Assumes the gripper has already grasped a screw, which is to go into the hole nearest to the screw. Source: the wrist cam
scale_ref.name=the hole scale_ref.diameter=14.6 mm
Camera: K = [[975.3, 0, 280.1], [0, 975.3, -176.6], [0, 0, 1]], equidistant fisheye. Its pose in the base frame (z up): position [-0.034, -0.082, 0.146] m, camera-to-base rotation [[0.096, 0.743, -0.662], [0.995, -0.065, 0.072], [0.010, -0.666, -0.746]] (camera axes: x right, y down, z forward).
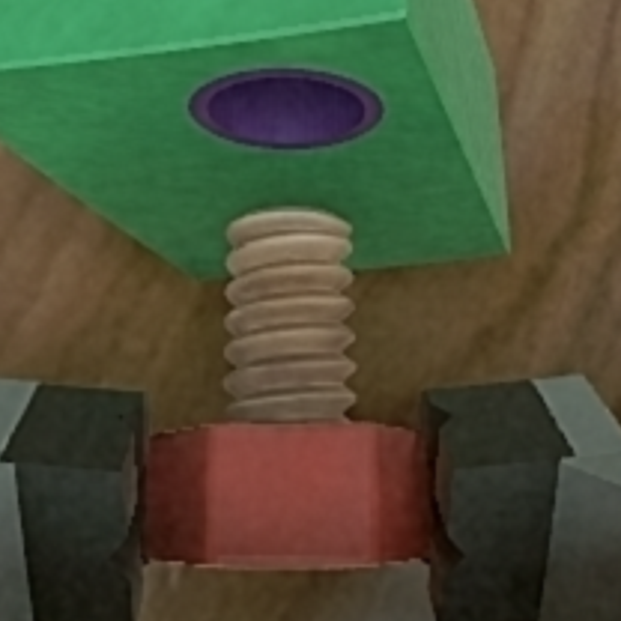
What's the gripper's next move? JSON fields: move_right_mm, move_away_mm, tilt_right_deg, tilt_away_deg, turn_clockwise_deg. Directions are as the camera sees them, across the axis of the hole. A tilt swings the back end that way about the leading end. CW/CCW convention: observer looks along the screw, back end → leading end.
{"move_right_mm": -0.5, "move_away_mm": -10.0, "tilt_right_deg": -2, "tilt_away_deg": 0, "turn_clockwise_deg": 0}
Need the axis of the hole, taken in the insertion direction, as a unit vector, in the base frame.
[-0.99, 0.12, 0.00]
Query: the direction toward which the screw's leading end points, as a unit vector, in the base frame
[-1.00, 0.09, 0.00]
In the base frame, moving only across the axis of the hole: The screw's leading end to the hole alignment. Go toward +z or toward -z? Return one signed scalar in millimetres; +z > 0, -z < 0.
10
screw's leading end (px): (289, 222)
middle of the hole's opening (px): (286, 112)
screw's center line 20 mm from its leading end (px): (290, 421)
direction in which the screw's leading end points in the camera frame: [0.00, -0.75, 0.67]
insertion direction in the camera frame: [0.02, -0.75, 0.67]
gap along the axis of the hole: 7 mm
